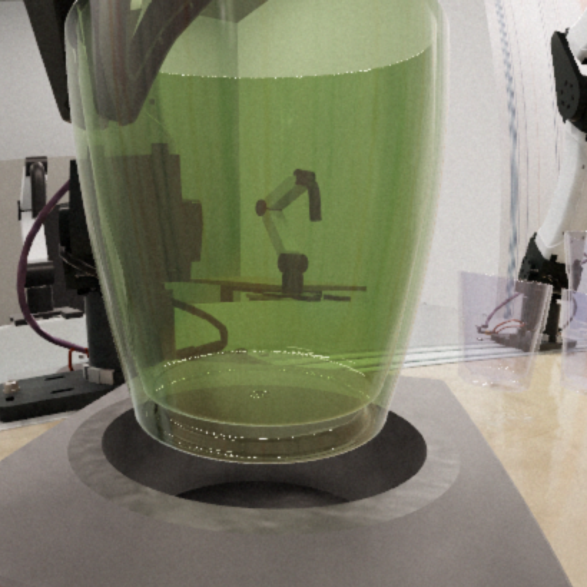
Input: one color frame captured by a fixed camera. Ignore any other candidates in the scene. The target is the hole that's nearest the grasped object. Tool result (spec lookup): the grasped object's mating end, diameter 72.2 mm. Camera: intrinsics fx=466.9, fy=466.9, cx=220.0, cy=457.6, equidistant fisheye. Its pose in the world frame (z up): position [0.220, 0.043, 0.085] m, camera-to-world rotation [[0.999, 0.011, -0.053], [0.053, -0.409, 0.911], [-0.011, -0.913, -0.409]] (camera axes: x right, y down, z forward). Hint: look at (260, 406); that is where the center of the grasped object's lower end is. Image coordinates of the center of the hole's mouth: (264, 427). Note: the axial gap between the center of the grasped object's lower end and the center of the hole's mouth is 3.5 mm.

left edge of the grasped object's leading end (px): (139, 404)
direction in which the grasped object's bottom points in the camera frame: [0.01, 0.88, 0.48]
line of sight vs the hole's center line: 69.7°
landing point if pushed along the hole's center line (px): (260, 419)
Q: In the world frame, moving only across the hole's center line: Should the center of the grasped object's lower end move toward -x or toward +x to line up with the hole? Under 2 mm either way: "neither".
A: neither
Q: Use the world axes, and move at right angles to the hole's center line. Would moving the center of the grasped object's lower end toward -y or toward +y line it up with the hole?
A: -y
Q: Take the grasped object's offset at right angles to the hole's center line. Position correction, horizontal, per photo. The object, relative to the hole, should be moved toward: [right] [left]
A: Right
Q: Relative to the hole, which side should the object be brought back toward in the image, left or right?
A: Right
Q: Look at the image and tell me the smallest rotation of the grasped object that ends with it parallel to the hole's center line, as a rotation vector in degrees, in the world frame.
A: [-5, 0, 0]
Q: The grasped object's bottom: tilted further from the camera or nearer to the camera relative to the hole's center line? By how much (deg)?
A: 4.7° further
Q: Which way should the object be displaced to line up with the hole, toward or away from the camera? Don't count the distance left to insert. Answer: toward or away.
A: toward
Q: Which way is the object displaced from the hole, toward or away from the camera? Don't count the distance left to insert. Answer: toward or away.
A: away
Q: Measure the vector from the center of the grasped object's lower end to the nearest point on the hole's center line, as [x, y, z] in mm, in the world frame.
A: [1.0, -5.3, 0.0]
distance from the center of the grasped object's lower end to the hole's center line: 5.4 mm
